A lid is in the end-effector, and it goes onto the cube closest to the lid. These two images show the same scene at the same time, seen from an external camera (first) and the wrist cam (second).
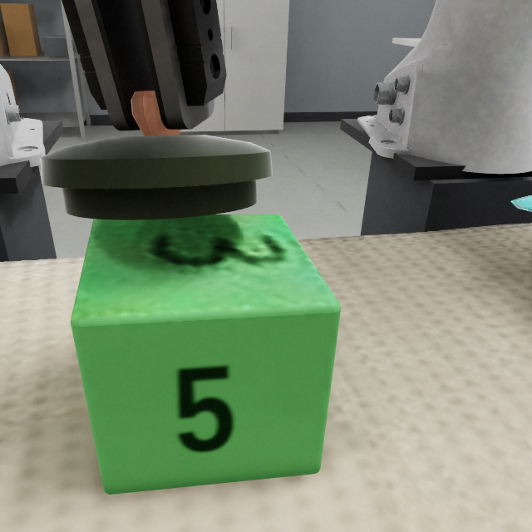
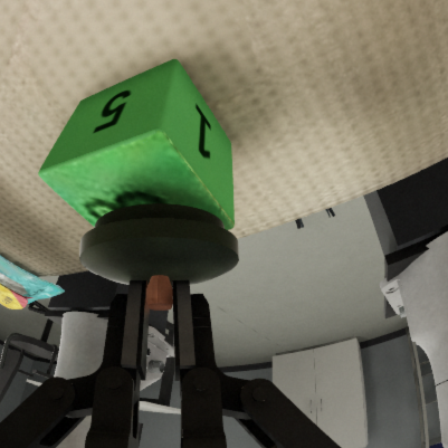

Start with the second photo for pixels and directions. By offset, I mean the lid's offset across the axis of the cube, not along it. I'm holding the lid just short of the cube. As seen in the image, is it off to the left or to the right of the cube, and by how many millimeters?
To the right, 13.2 mm
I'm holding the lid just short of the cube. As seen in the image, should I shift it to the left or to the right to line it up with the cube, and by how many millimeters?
To the left, 13.2 mm
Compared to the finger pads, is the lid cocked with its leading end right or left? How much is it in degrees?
0 deg
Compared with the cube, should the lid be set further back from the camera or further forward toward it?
Further forward
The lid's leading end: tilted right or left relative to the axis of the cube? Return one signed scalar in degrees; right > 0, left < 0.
-9
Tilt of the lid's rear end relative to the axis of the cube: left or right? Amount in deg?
right, 9 deg
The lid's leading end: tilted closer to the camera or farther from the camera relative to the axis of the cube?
closer
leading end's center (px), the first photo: (164, 203)
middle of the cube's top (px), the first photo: (198, 251)
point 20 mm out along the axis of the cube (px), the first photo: (196, 188)
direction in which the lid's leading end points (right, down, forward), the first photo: [0.02, 0.96, 0.27]
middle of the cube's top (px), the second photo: (135, 204)
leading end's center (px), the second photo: (159, 234)
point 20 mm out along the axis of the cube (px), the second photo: (126, 241)
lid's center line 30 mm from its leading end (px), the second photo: (159, 301)
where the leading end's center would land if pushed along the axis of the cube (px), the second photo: (163, 212)
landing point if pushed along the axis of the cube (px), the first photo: (167, 240)
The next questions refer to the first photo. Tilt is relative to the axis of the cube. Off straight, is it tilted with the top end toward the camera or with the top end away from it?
Top away
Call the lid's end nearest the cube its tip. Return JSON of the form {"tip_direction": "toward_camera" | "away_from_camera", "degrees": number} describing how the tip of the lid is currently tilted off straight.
{"tip_direction": "toward_camera", "degrees": 14}
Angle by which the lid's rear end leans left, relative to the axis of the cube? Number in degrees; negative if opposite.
1
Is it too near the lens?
No
